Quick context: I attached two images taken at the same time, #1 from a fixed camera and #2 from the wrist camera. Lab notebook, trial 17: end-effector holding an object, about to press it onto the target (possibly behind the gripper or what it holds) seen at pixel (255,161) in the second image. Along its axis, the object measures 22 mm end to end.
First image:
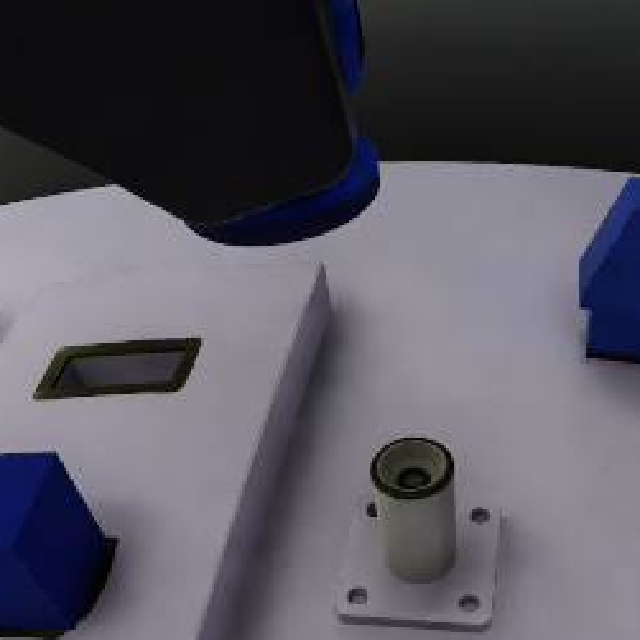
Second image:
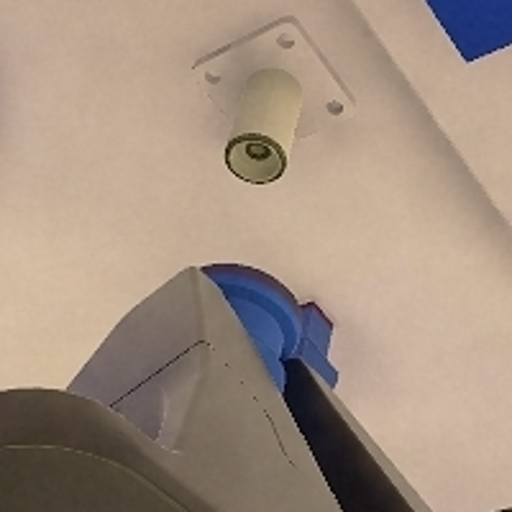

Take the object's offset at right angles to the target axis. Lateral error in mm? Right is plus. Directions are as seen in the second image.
2.6 mm

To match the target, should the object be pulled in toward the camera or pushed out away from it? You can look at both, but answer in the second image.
Pushed out
